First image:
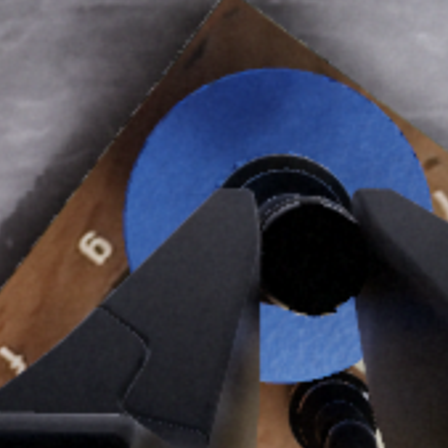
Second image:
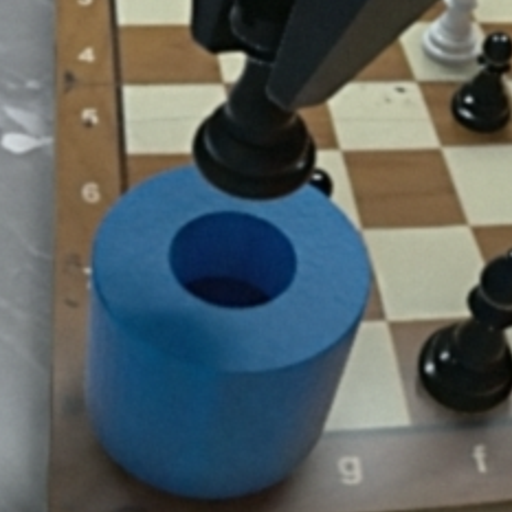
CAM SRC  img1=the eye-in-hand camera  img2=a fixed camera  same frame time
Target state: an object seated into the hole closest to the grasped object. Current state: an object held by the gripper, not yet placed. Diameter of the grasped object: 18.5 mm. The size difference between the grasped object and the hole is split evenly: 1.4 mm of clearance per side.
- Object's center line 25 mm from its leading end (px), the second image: (274, 20)
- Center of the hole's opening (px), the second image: (233, 258)
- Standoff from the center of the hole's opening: 24.7 mm
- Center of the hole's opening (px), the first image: (277, 223)
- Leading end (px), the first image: (281, 227)
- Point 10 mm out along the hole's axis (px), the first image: (285, 230)
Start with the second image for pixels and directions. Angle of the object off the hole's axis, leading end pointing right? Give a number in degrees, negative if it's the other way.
0
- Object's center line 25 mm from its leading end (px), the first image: (308, 255)
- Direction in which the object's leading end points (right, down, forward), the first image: [0.04, 0.11, 0.99]
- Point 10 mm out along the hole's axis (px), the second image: (240, 215)
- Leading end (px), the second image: (253, 160)
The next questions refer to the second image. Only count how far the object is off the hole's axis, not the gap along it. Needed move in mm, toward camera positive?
-3.0 mm
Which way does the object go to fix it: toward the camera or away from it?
Away from the camera, 3.0 mm.
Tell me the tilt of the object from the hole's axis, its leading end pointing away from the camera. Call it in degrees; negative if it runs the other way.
0
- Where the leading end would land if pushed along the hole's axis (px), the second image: (234, 271)
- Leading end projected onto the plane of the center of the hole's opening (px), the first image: (262, 210)
